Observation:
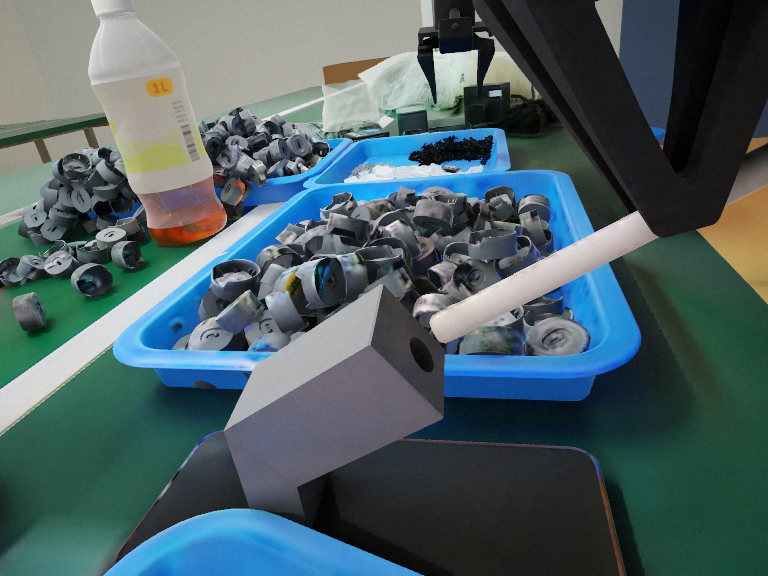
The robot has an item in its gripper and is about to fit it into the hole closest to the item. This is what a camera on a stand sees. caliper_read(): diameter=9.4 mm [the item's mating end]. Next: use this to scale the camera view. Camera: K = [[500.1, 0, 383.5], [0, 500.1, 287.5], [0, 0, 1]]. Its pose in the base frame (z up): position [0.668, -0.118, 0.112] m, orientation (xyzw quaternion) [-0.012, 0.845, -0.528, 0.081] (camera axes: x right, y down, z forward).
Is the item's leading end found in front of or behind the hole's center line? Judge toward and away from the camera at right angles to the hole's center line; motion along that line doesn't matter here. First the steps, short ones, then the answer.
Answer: Leading end at [435, 331], hole at [421, 354]
Gap along the axis ≈ 4.8 mm
Pushed straight in, it lands at [421, 338]
Its miss has a component of 7.7 px away from the viewer
Scale that way ≈ 1.46 px/mm
Offset = 7.7 / 1.46 = 5.3 mm
Answer: Behind
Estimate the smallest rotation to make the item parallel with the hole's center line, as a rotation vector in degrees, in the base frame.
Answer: [-5, 8, -9]
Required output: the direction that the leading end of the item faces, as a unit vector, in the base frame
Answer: [0.91, 0.09, -0.41]
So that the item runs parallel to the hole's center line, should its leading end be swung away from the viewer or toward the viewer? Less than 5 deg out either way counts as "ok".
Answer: Away
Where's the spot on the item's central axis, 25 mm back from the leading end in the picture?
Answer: [513, 291]
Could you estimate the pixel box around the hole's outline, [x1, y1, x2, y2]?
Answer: [409, 337, 433, 372]
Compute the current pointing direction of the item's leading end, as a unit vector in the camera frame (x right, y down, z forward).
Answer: [-0.85, 0.46, 0.23]
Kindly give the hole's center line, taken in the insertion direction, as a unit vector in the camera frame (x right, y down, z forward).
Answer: [-0.76, 0.49, 0.43]
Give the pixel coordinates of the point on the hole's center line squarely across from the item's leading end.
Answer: [435, 347]
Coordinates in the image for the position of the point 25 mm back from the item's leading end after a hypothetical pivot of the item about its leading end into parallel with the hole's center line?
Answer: [509, 289]
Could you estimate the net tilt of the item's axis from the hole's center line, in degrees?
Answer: 12 deg
